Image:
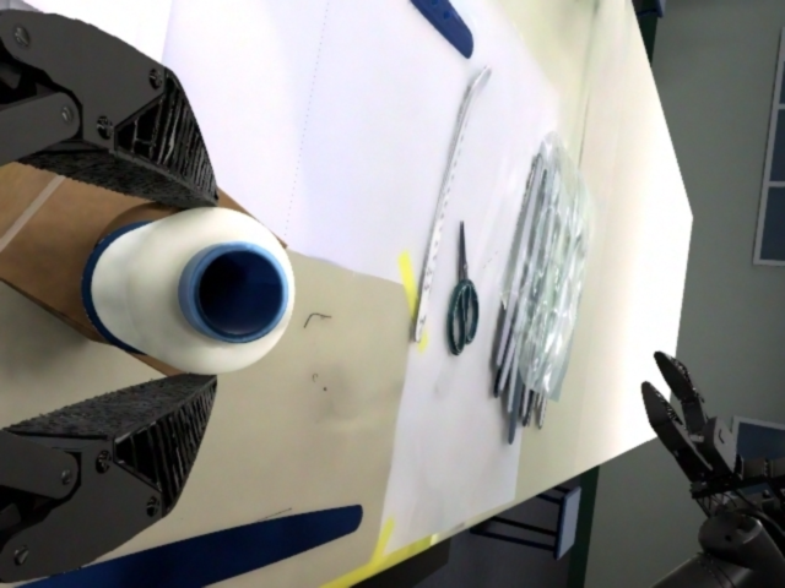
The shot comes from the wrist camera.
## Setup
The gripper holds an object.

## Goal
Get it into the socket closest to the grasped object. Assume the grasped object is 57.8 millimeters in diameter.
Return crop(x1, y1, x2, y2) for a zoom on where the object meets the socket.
crop(0, 170, 370, 540)
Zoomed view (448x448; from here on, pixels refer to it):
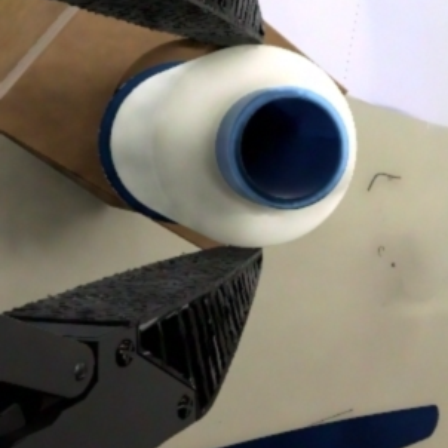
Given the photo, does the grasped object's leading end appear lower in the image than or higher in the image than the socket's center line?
Lower
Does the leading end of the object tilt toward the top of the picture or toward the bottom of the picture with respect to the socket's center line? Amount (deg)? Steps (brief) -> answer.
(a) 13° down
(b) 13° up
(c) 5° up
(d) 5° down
Leading end at x=188, y=142
50 mm back along its center line: x=223, y=143
If it were straight, that would be at x=219, y=182
The difference has a component of 36.3 px toward the top of the picture
At about 3.19 px/mm, that's 36.3 / 3.19 = 11.4 mm
Its rear end leans asin(11.4 / 50) = 13° that way, so its leading end points toward the bottom of the picture
Answer: a
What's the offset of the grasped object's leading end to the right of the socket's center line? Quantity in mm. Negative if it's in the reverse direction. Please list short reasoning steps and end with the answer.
Leading end at x=188, y=142, socket at x=198, y=117
Gap along the axis ≈ 23.9 mm
Pushed straight in, it lands at x=176, y=128
Its miss has a component of 22.6 px left
Scale that way ≈ 2.74 px/mm
Offset = 22.6 / 2.74 = 8.2 mm
Answer: -8.2
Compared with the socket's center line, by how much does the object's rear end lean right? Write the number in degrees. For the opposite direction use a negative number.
3
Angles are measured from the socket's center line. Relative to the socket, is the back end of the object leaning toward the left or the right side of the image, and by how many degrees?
Toward the right side, 3 degrees
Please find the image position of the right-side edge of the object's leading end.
x=267, y=132
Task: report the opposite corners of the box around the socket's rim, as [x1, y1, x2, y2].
[110, 38, 276, 193]
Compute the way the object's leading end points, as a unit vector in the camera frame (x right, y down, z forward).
[-0.54, -0.01, 0.84]
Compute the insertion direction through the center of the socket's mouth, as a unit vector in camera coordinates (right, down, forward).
[-0.51, -0.25, 0.83]
